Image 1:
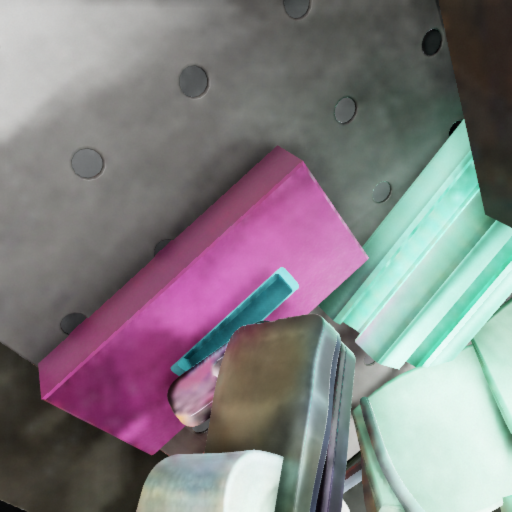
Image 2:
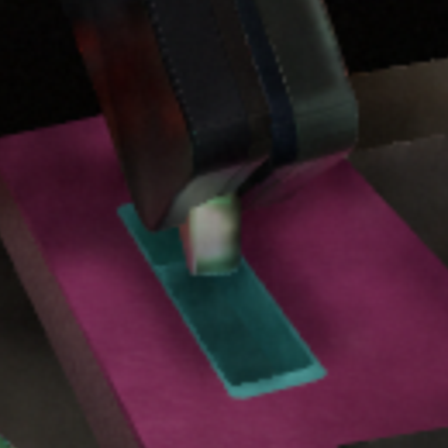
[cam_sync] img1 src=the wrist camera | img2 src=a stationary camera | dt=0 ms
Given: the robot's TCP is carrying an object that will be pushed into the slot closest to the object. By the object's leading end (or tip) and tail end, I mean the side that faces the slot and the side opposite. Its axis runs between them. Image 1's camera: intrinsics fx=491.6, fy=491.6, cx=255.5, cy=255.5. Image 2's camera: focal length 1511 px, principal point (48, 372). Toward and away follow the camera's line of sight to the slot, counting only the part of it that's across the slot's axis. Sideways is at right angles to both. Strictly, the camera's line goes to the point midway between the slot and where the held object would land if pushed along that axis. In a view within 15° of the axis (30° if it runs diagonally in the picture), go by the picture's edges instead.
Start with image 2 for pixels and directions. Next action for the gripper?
Tilt the object's tail end 2° left and 3° to the far side, pivoting on its leading end. Turn it 12° counterclockwise, as seen from its tail end. Move the object 6.6 mm to the near side. Then slide it straight in.
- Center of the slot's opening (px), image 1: (236, 326)
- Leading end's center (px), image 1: (218, 355)
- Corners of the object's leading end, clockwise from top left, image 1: (164, 384), (261, 315), (268, 328), (174, 396)
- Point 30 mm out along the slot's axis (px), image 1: (299, 422)
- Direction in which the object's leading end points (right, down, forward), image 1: [-0.44, -0.40, 0.81]
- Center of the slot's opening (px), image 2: (211, 284)
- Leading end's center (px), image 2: (196, 207)
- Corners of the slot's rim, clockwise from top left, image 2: (123, 214), (195, 198), (315, 366), (231, 387)
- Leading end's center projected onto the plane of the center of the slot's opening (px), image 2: (199, 246)
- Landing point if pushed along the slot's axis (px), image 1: (211, 343)

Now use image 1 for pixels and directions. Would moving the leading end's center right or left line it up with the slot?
Right

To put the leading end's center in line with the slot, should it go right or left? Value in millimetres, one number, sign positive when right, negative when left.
+6.6
